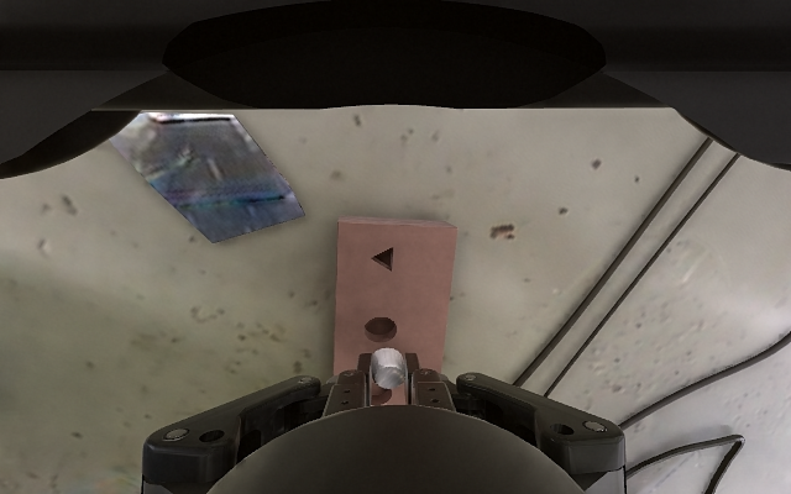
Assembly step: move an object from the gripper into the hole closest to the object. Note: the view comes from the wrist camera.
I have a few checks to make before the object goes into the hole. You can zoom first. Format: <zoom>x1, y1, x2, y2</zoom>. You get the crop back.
<zoom>310, 290, 440, 420</zoom>
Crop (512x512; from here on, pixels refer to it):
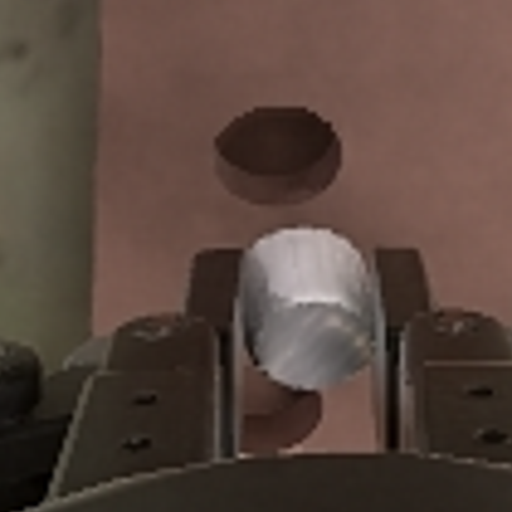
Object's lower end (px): (301, 278)
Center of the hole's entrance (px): (277, 157)
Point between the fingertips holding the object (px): (306, 318)
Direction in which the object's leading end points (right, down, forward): [-0.11, -0.18, 0.98]
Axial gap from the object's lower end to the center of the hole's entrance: 18.1 mm
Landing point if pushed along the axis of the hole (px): (291, 211)
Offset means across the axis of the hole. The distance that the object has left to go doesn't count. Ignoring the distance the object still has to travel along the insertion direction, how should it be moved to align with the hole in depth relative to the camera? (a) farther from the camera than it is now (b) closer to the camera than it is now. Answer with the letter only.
b
